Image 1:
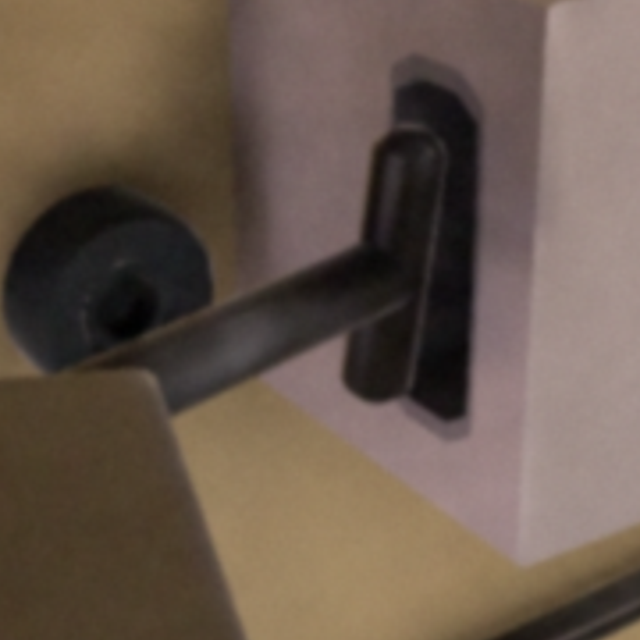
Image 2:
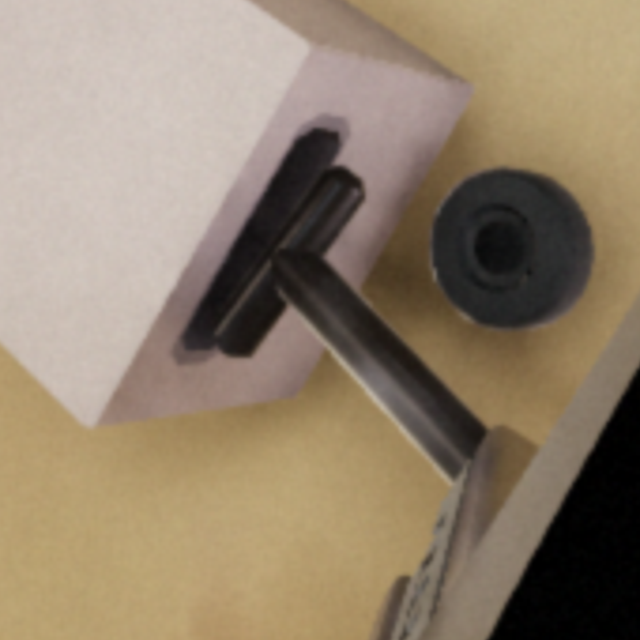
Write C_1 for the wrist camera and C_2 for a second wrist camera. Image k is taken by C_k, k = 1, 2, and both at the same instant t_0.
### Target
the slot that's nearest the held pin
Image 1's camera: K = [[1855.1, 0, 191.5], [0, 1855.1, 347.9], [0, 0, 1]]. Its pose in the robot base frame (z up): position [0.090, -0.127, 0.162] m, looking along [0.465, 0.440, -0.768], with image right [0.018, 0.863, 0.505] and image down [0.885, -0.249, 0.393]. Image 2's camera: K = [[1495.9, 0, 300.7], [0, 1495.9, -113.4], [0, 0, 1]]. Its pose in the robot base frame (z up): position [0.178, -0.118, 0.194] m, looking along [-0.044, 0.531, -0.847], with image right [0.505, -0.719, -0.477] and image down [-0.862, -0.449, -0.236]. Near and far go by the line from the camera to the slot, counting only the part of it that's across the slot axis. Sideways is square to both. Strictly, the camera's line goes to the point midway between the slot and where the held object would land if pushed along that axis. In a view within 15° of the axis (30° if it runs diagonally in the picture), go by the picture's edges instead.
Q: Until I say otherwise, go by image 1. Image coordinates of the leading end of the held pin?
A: [414, 258]
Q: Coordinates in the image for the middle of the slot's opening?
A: [431, 253]
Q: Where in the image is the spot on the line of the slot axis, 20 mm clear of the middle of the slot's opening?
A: [169, 327]
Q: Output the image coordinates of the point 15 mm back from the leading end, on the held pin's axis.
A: [262, 328]
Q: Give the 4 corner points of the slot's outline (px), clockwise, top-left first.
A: [394, 65], [480, 103], [467, 436], [388, 384]
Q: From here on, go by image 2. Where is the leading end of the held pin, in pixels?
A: [274, 246]
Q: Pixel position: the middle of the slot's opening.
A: [262, 240]
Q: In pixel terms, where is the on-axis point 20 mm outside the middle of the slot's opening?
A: [431, 377]
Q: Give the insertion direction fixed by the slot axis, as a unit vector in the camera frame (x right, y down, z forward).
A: [-0.72, -0.45, 0.53]
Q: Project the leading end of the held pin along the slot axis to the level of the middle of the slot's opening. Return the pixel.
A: [265, 238]
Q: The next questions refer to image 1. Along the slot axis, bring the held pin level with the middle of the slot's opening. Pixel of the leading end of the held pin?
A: [428, 254]
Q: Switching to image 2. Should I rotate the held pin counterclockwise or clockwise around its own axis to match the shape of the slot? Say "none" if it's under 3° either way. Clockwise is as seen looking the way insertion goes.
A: counterclockwise
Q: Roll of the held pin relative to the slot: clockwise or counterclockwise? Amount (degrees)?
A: clockwise, 7°
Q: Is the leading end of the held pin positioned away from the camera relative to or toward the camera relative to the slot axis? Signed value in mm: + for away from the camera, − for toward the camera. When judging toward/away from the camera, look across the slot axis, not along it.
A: 0.3
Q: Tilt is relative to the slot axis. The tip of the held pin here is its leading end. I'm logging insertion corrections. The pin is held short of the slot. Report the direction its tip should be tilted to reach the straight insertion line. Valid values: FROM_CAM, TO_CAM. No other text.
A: TO_CAM
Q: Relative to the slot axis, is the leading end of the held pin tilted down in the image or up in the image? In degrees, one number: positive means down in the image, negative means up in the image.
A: -6
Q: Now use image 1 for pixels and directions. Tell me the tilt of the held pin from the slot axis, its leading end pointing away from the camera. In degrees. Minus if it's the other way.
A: 14
